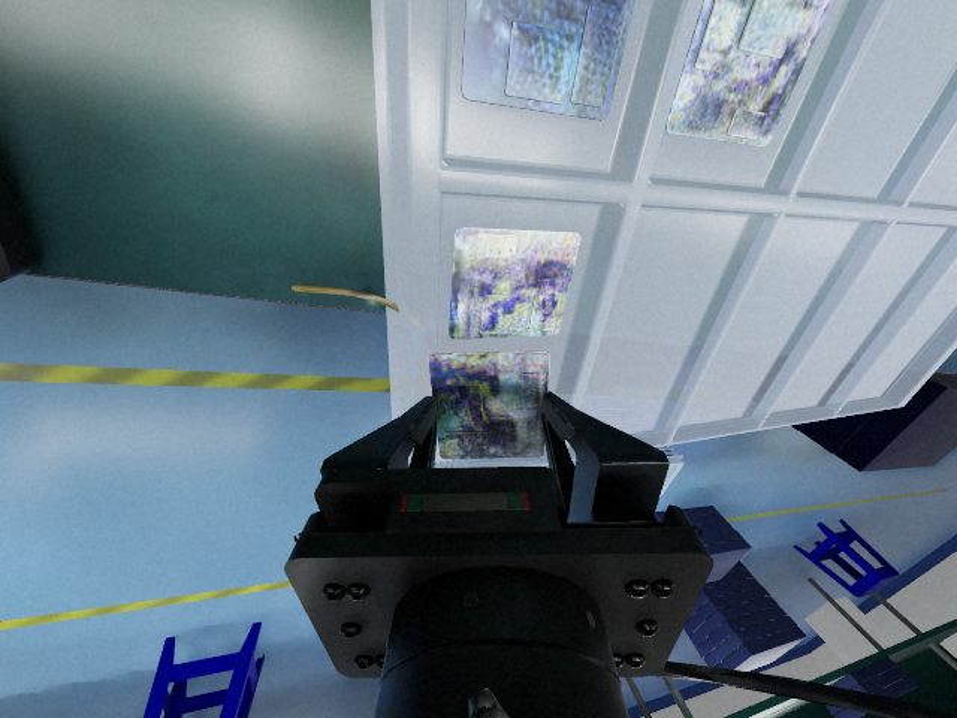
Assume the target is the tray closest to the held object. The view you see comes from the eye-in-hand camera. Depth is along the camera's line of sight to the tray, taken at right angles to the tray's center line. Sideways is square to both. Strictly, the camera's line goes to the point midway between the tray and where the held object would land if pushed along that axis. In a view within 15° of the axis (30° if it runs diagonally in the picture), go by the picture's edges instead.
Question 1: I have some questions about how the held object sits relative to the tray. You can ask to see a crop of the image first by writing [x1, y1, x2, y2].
[270, 0, 850, 580]
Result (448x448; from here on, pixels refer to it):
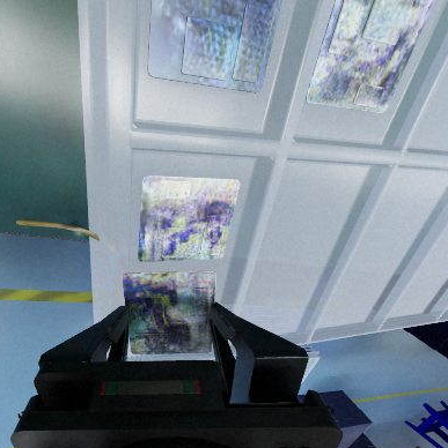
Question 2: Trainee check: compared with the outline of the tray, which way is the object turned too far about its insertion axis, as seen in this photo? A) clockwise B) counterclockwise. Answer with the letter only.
B
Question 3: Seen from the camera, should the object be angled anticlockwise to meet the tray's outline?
No
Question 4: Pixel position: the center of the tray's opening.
(188, 282)
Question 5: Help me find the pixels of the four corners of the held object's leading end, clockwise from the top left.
(121, 273), (216, 270), (211, 352), (131, 353)
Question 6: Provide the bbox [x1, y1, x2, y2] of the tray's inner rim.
[124, 146, 276, 372]
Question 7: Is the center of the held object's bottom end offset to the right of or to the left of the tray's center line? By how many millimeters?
left, 22 mm
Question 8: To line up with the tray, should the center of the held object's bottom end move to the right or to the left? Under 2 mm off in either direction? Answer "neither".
right
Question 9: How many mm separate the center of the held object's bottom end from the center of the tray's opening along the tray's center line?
18 mm
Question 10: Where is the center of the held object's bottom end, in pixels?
(170, 315)
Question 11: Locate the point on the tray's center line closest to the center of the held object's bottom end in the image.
(197, 296)
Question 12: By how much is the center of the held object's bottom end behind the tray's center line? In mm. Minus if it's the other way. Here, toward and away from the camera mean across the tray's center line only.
3
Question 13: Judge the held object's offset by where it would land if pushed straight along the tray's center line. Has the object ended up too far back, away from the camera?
Yes
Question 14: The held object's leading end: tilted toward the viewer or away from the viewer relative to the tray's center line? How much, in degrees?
away, 11.1°
